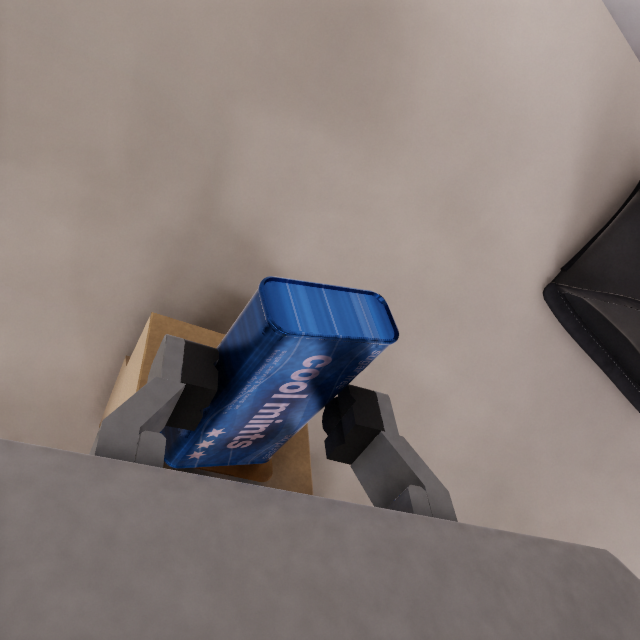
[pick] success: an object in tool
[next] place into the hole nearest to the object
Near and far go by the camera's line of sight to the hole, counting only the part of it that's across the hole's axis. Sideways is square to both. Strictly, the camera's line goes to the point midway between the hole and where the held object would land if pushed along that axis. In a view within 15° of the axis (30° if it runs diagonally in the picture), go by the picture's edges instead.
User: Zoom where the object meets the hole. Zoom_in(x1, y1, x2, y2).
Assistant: zoom_in(50, 250, 380, 580)
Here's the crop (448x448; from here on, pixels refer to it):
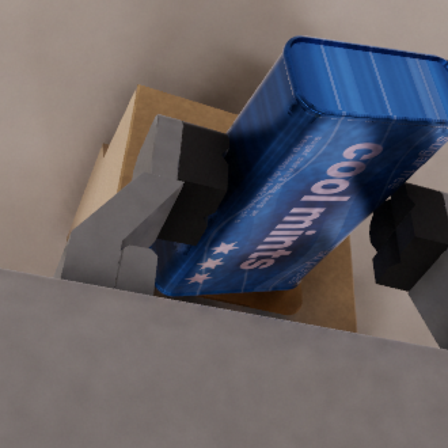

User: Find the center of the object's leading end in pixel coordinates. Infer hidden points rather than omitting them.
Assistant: (227, 261)

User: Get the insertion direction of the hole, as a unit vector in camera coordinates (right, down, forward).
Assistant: [-0.48, 0.66, 0.58]

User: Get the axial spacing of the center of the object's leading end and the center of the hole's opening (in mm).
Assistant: 2.3 mm

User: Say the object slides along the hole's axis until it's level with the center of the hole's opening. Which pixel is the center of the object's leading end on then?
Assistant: (223, 266)

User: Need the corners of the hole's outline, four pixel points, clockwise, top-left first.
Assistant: (154, 222), (301, 258), (302, 318), (145, 285)

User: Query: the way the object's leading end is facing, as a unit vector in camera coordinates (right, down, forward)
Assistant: [-0.50, 0.57, 0.65]

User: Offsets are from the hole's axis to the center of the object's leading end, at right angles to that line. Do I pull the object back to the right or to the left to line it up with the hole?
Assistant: right

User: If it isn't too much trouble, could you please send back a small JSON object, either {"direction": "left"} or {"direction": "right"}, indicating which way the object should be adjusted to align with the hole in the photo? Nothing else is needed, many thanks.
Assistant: {"direction": "right"}

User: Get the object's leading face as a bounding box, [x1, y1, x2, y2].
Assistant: [145, 230, 303, 299]

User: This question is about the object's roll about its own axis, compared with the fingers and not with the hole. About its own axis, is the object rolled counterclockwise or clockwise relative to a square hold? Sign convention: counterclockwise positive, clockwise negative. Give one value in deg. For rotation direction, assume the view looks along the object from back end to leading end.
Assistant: 15

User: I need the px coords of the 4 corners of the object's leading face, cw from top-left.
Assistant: (145, 231), (290, 230), (303, 290), (153, 299)

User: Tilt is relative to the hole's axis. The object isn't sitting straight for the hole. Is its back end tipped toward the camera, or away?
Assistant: Toward

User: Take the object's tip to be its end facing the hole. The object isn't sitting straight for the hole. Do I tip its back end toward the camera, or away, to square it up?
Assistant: Away

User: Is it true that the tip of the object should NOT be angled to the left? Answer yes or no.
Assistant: yes

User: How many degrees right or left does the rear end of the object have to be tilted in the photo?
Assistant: 3° left.

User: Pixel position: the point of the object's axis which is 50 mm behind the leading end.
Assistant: (317, 159)

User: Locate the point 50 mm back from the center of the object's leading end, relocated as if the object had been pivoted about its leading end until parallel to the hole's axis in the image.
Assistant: (315, 137)

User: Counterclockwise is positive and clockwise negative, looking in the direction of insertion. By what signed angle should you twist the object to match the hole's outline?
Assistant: -16°

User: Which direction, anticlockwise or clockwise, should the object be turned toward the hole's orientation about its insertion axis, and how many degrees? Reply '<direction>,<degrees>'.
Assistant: clockwise,16

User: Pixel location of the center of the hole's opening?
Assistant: (228, 271)
